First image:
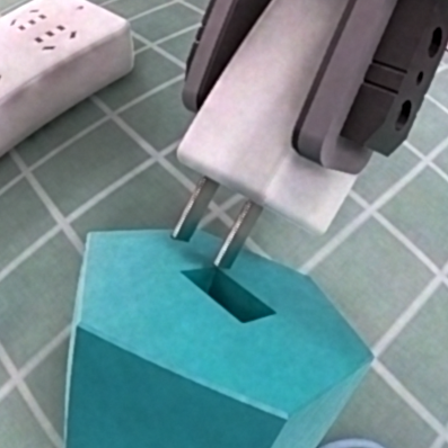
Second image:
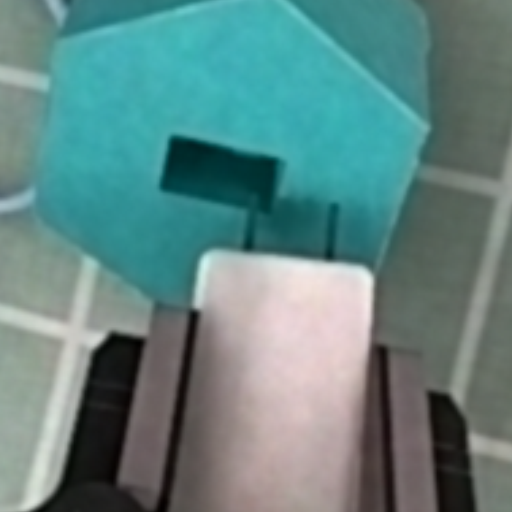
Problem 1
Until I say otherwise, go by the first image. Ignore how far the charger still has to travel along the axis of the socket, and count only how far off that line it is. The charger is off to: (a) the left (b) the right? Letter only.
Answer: a
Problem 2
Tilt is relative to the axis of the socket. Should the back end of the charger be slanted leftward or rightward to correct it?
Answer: It should be slanted leftward.
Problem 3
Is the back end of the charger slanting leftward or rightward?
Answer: It slants rightward.
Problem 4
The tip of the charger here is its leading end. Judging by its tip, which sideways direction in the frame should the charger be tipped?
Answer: Right
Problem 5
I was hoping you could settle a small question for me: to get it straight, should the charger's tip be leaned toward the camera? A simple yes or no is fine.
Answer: No
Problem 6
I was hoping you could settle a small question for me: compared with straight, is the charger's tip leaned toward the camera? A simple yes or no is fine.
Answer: Yes
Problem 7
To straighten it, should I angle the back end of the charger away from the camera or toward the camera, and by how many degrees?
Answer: Toward the camera, 12.1 degrees
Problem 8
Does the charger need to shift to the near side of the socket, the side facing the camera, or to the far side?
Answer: near
